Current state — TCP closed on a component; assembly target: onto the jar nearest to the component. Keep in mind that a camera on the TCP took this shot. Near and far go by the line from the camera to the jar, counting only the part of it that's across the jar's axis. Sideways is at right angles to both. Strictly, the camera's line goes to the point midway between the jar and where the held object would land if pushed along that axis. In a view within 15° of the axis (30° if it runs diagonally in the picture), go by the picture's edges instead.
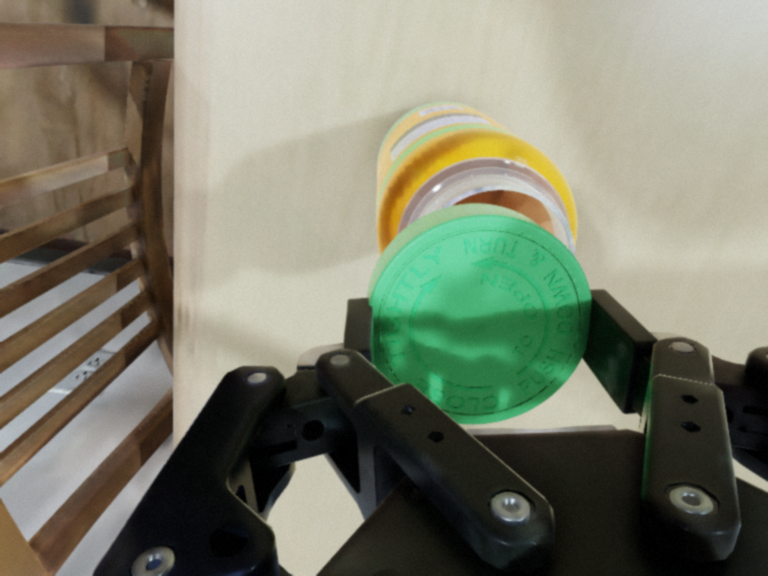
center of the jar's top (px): x=493, y=265
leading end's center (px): x=469, y=306
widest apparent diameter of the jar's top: 164 px
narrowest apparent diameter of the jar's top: 146 px
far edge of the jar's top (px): x=518, y=330
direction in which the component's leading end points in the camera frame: [-0.02, -0.32, 0.95]
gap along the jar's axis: 25.4 mm
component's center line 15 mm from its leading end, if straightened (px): x=476, y=328
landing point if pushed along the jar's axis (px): x=459, y=275
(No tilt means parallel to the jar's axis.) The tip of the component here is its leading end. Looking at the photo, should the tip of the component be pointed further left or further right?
It should be pointed further right.
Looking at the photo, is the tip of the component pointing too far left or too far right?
It's pointing too far left.
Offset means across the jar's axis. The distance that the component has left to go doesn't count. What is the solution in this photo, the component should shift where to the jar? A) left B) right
B
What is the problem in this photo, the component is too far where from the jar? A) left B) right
A
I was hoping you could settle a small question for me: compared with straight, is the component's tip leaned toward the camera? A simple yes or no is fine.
No
